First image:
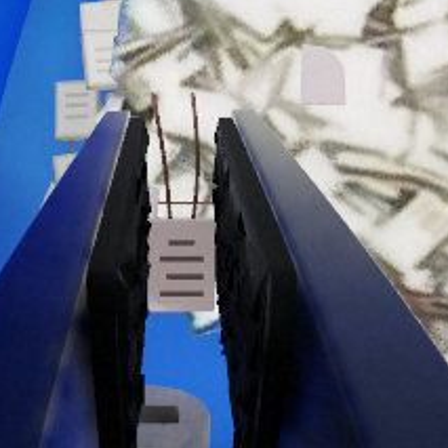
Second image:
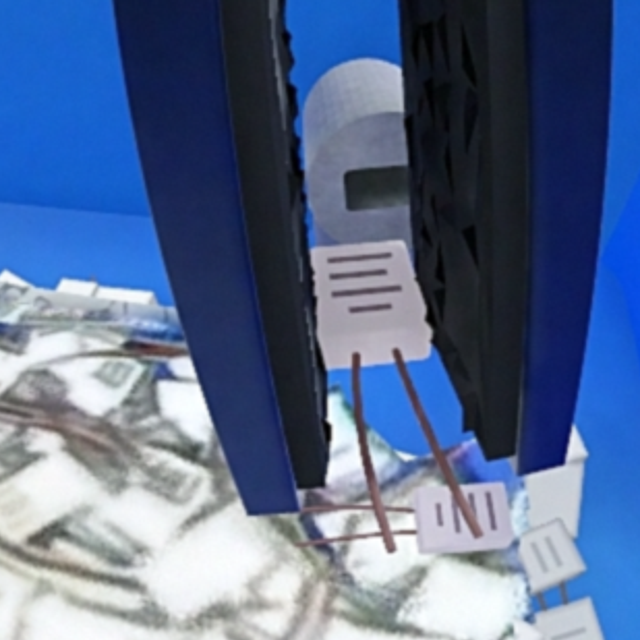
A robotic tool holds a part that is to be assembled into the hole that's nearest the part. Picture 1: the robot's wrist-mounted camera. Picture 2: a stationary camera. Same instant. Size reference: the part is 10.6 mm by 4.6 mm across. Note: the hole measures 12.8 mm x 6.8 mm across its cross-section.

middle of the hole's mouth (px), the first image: (143, 414)
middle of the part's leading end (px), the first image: (181, 308)
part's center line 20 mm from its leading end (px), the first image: (181, 184)
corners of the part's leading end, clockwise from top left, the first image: (150, 304), (214, 304), (215, 313), (148, 312)
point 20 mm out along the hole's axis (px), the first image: (141, 308)
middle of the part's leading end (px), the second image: (357, 258)
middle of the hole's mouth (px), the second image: (388, 187)
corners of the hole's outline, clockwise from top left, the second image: (342, 170), (430, 162), (430, 203), (346, 212)
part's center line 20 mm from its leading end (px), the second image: (385, 394)
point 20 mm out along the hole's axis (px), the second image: (414, 265)
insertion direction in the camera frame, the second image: [-0.16, -0.46, 0.87]
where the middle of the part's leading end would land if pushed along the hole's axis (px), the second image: (341, 175)
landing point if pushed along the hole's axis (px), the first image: (180, 421)
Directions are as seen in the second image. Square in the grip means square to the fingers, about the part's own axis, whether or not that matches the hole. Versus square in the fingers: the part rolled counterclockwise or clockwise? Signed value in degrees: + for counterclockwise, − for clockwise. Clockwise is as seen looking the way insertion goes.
-2
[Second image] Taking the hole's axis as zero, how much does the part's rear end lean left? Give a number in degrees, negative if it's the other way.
0
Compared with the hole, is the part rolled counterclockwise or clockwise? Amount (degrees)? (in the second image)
1° clockwise
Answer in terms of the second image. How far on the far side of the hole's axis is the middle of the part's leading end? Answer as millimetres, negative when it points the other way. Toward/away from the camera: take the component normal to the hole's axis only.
-4
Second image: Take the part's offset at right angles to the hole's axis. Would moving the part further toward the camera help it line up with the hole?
No
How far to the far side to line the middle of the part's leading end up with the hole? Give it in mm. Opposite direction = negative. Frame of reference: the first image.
3
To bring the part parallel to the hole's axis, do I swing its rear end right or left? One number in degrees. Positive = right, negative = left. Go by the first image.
0
